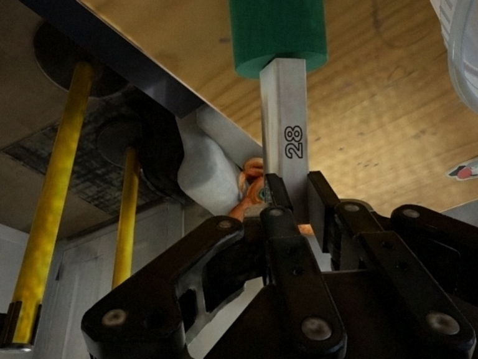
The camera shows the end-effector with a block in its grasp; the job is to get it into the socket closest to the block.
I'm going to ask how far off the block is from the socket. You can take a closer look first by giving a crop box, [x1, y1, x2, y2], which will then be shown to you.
[190, 20, 390, 220]
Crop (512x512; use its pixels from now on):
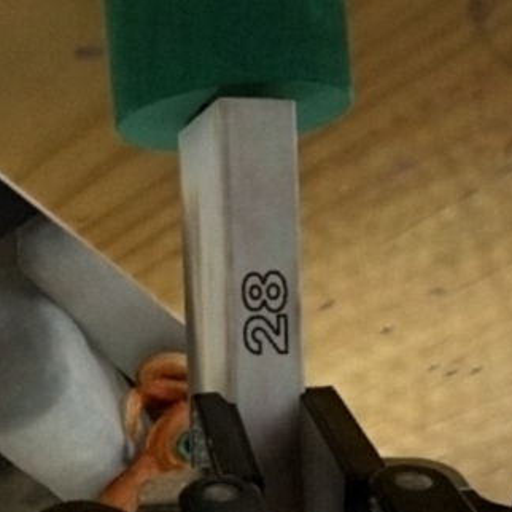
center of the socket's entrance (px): (232, 120)
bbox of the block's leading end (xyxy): [176, 95, 297, 134]
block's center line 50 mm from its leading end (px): (242, 384)
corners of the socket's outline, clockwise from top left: (201, 103), (286, 96), (258, 135), (185, 141)
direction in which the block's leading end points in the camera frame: [-0.04, -1.00, -0.04]
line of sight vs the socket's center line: 75°
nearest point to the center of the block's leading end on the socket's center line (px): (233, 129)
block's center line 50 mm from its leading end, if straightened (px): (256, 383)
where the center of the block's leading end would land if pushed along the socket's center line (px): (232, 106)
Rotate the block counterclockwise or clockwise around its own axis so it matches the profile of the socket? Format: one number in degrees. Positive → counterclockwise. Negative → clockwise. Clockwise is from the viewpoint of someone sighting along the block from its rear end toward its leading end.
11
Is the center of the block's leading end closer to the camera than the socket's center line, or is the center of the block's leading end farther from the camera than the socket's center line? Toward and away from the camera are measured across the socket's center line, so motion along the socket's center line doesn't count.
closer
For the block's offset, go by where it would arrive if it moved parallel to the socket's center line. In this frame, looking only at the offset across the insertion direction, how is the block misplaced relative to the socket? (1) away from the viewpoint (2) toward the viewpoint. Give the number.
2
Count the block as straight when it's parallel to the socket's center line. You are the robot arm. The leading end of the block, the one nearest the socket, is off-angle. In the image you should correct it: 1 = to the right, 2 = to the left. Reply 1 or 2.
2
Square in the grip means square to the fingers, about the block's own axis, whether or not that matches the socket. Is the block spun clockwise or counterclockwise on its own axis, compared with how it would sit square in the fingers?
clockwise
